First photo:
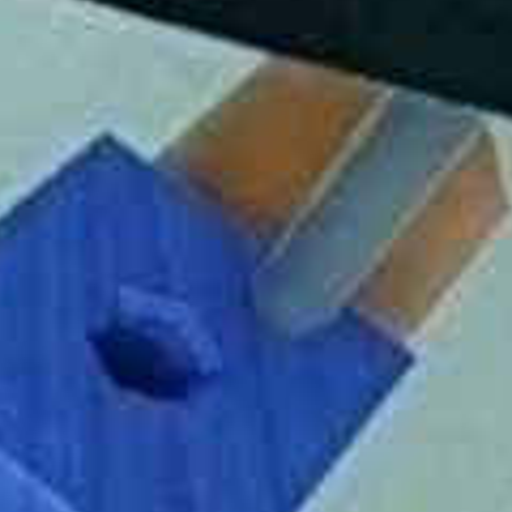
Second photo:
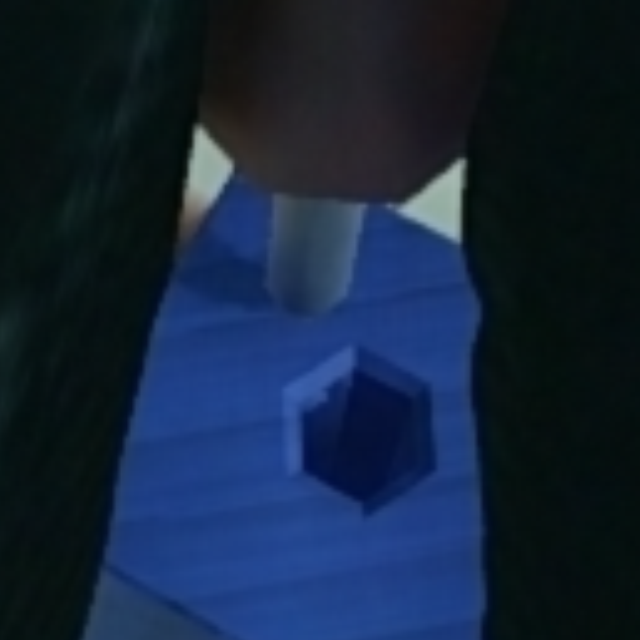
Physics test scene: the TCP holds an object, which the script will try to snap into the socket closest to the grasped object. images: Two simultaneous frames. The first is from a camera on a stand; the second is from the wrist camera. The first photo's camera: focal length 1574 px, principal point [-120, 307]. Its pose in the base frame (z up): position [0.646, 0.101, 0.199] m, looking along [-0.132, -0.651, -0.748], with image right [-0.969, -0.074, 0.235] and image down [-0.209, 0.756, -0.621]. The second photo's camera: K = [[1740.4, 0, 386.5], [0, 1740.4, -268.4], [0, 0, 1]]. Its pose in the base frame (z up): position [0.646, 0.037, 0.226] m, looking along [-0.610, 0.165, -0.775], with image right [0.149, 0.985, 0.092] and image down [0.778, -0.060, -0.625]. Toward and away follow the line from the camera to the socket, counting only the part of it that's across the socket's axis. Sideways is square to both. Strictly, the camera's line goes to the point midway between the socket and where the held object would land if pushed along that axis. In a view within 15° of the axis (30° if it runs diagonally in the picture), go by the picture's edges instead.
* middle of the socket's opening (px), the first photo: [152, 346]
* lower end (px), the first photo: [270, 328]
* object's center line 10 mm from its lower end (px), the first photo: [361, 204]
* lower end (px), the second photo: [303, 298]
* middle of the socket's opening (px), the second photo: [360, 428]
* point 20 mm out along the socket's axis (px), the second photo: [400, 269]
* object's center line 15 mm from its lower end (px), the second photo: [324, 161]
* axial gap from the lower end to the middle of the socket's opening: 1.1 mm
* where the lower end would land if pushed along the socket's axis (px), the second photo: [302, 306]
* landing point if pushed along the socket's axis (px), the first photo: [261, 340]
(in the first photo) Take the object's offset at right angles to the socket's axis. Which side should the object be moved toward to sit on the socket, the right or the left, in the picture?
left
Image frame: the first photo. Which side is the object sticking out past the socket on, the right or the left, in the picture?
right
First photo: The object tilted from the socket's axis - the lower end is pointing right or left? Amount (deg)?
left, 1°
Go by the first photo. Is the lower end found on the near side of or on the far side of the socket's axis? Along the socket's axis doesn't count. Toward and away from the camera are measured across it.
far side
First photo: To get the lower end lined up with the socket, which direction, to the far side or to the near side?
near side
